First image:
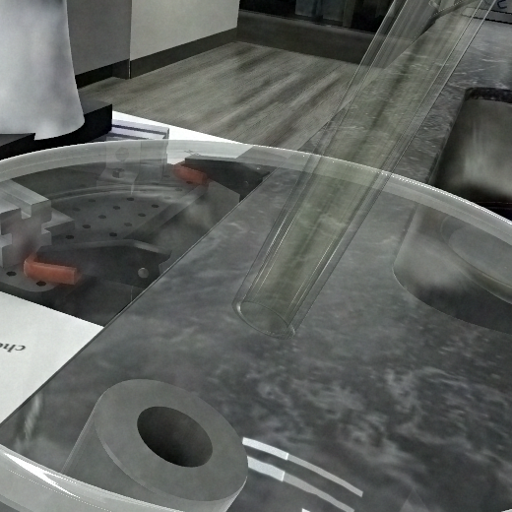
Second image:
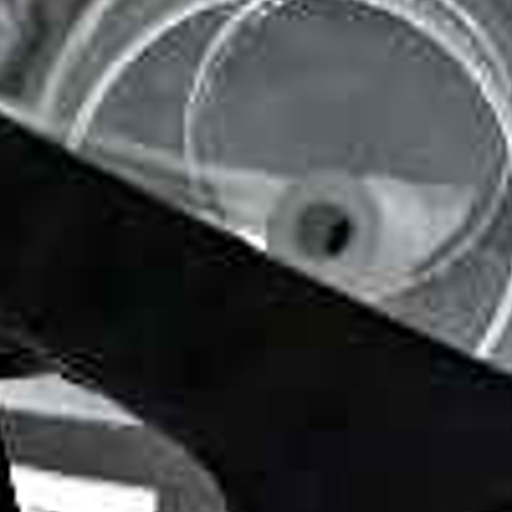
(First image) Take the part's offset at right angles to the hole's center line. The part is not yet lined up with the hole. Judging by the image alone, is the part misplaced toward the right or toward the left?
Toward the right
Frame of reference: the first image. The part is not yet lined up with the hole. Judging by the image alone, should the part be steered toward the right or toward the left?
Toward the left
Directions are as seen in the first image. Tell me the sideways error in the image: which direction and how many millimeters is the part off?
Right, 2 mm
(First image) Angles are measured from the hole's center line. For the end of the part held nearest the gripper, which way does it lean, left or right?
left
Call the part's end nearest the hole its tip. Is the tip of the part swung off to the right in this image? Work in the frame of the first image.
Yes.
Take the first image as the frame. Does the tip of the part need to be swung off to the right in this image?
No.
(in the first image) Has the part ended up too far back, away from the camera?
Yes
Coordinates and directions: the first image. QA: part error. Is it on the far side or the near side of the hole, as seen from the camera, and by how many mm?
Far side, 9 mm
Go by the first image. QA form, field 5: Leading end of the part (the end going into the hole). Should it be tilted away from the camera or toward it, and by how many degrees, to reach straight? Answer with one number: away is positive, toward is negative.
2°
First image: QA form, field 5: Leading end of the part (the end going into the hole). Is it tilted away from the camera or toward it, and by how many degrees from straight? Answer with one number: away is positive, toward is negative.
-2°
